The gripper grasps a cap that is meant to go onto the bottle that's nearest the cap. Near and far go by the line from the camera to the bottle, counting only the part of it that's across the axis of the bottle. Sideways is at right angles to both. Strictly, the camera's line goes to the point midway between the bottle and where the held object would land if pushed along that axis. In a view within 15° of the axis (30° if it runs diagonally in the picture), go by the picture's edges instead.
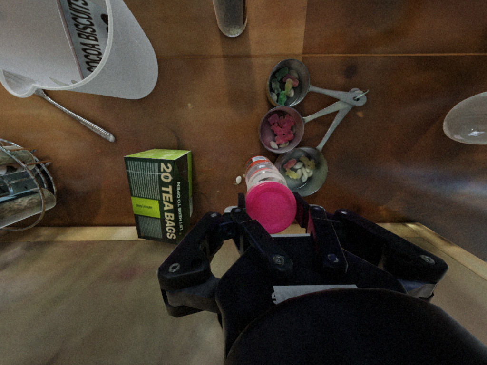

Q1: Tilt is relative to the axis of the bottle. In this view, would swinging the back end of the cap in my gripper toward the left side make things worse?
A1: No

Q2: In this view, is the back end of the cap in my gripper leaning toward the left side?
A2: No

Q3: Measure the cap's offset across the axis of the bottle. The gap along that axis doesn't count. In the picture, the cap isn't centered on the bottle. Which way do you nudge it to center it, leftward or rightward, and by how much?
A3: Rightward, 6.2 mm

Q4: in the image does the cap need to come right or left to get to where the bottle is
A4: right

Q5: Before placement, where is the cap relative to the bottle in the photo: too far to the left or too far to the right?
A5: It's too far to the left.

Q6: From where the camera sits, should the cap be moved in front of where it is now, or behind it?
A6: in front

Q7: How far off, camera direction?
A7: 3.5 mm too far from the camera.

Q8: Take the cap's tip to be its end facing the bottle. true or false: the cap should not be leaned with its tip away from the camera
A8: true

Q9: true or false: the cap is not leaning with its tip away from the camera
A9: false
